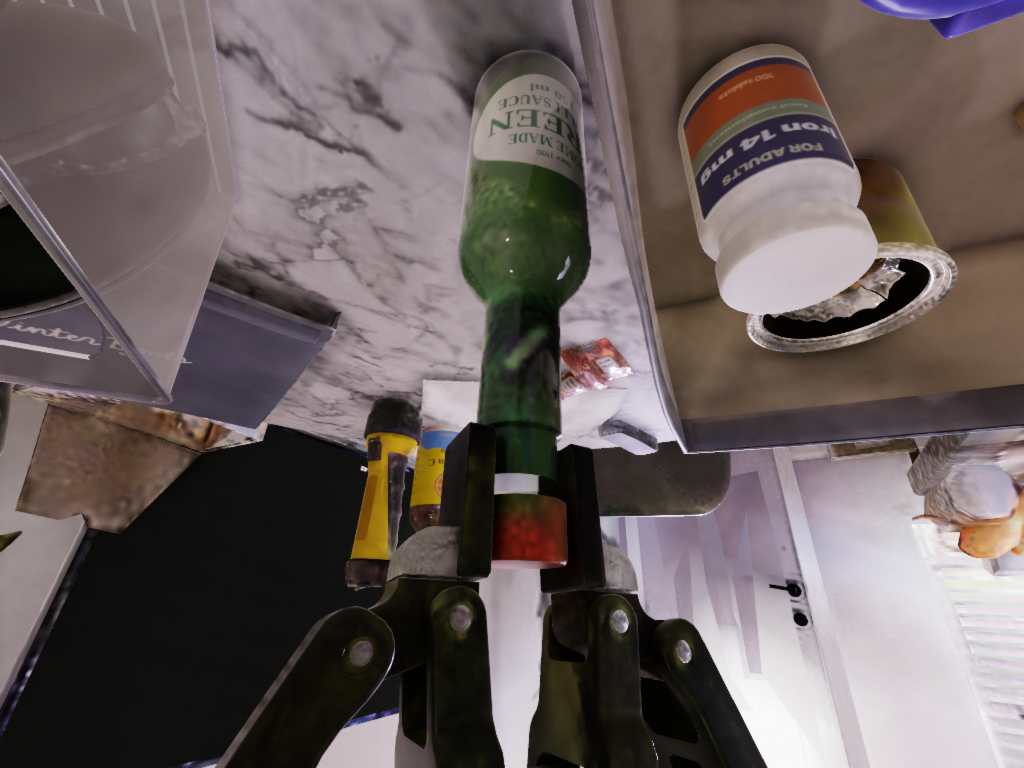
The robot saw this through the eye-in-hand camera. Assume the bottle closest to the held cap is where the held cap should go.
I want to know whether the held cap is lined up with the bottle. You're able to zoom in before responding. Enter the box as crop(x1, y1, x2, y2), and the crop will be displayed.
crop(400, 440, 580, 620)
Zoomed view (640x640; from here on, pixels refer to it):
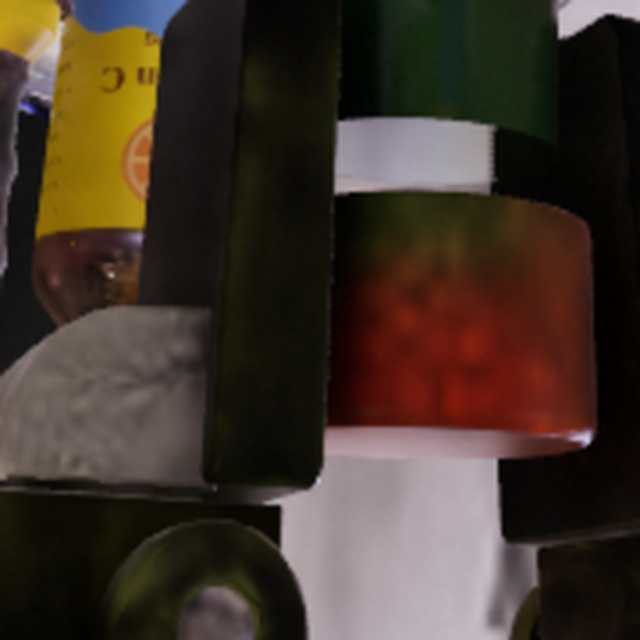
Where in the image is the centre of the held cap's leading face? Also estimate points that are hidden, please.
(420,228)
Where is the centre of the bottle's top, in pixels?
(416,154)
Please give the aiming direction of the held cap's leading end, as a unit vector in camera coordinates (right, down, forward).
[0.02, -0.88, 0.47]
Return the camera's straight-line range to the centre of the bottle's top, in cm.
12.3 cm
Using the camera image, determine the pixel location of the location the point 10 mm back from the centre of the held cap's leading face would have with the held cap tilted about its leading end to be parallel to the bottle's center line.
(416,367)
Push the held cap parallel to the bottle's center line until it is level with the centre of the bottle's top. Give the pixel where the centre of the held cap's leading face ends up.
(422,150)
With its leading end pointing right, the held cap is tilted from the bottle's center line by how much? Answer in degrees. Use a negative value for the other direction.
-0.9
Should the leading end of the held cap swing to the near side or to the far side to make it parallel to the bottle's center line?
near side
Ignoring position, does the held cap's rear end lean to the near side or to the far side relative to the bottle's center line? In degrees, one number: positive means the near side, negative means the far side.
2.0
